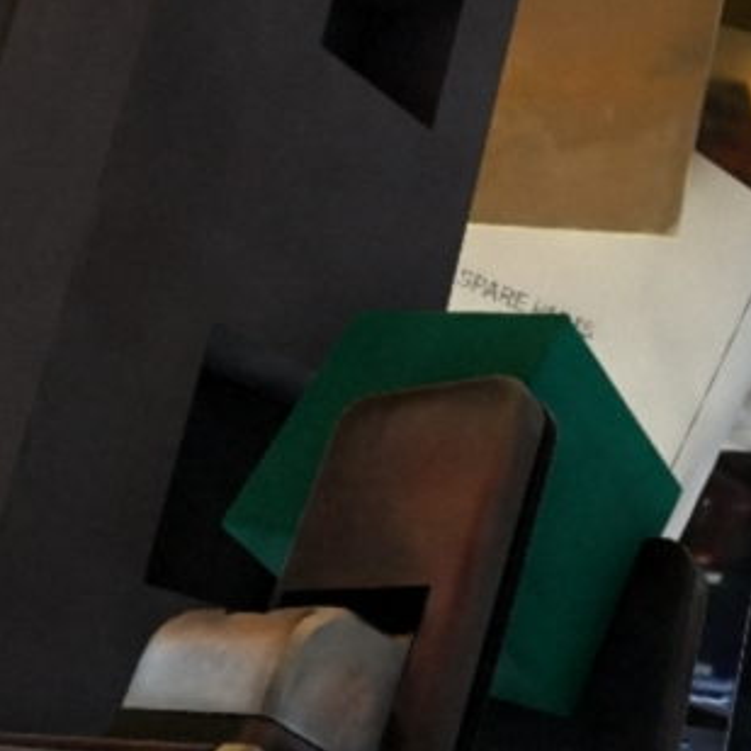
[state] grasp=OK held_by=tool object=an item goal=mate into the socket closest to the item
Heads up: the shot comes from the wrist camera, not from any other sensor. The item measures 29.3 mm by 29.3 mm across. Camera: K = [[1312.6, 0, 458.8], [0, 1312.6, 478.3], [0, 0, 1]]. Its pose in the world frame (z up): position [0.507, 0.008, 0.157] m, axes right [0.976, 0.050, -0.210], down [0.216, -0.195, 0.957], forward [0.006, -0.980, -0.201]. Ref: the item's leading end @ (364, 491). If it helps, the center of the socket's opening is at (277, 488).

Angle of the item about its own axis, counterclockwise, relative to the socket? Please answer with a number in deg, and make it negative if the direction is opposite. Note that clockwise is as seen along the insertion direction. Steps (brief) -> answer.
Across its leading end, its midline runs from (299, 600) to (424, 391)
Matched to the socket, that would run from (327, 617) to (399, 370)
So it's rolled about 19° clockwise
Answer: -19

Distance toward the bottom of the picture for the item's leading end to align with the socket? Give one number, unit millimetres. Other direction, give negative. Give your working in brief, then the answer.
Leading end at (364, 491), socket at (277, 488)
Gap along the axis ≈ 14.8 mm
Pushed straight in, it lands at (277, 487)
Its miss has a component of 1.1 px toward the top of the picture
Scale that way ≈ 8.31 px/mm
Offset = 1.1 / 8.31 = 0.1 mm
Answer: 0.1

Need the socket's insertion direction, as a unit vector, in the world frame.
[-0.74, -0.67, 0.00]

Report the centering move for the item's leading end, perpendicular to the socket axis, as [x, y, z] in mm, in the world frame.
[0.1, -0.1, 0.1]

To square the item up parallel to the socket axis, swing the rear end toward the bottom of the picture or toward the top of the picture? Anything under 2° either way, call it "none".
Up

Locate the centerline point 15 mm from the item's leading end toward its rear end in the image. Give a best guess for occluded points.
(463, 506)

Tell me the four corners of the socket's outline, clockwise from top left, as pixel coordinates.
(213, 320), (390, 410), (335, 640), (142, 582)

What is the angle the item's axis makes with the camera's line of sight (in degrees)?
44

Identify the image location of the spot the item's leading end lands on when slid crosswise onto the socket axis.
(365, 493)
